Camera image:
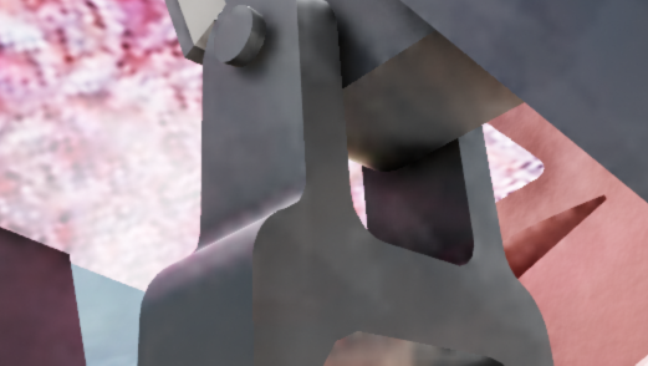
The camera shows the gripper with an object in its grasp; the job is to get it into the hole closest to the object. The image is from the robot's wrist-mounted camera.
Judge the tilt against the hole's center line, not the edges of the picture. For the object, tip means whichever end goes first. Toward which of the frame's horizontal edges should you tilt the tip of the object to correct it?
Toward the top edge
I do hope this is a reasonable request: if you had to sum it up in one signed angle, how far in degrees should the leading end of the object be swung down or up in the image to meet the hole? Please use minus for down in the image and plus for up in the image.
+9°
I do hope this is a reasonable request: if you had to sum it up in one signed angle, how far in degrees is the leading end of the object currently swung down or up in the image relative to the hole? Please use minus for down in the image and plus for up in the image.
-9°
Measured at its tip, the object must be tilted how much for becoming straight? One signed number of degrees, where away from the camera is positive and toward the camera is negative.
+10°
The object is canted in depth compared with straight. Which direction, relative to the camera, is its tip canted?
Toward the camera
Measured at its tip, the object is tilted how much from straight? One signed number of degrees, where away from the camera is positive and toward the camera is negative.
-10°
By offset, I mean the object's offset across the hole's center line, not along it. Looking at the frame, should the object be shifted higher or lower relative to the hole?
Lower
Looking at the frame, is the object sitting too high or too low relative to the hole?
Too high
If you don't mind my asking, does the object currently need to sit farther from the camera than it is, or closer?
closer
